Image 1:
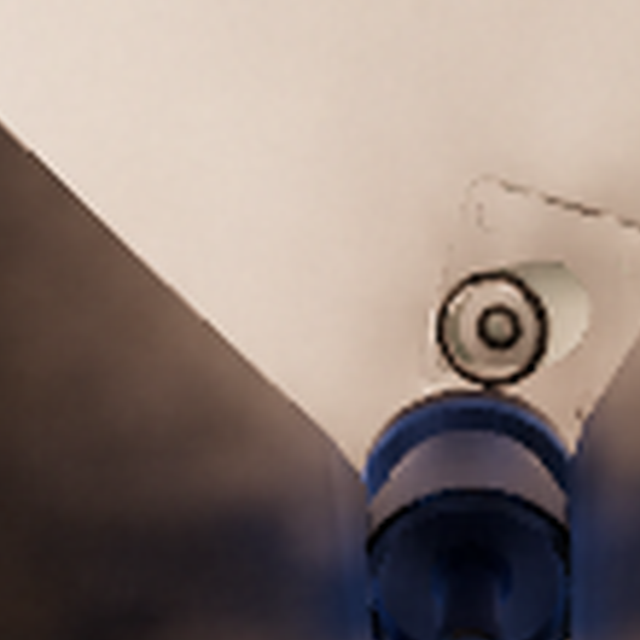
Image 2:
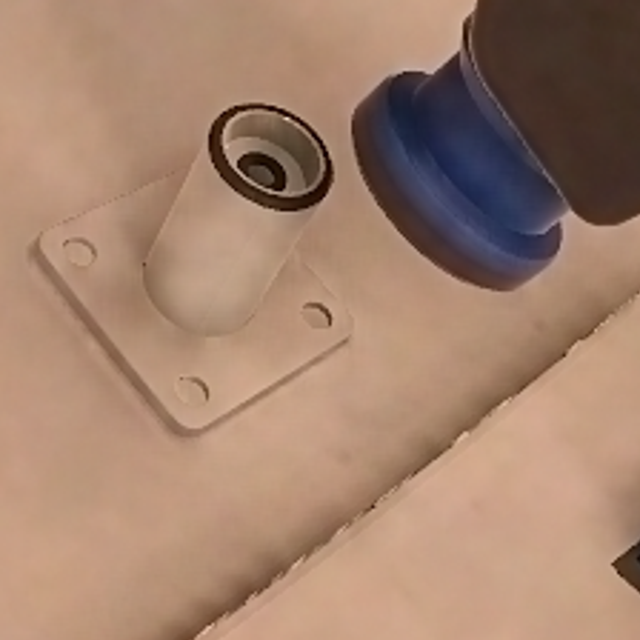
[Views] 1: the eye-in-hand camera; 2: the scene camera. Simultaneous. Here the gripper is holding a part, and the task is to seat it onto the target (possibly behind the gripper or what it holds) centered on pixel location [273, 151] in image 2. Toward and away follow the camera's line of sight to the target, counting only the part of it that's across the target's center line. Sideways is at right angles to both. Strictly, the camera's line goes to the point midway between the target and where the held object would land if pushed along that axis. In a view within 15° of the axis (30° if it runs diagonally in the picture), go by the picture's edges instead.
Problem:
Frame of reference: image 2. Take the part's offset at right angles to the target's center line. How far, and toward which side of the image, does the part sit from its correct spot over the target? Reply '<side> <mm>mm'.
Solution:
right 9.9mm
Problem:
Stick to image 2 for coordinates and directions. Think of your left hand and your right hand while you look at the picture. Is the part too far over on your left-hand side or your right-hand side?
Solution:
It's too far over on the right-hand side.
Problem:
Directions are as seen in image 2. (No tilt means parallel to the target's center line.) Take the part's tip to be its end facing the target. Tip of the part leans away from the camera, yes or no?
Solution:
No
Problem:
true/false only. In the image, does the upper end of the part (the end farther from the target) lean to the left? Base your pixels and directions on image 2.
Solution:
false
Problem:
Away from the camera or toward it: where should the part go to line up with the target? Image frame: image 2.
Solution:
Away from it
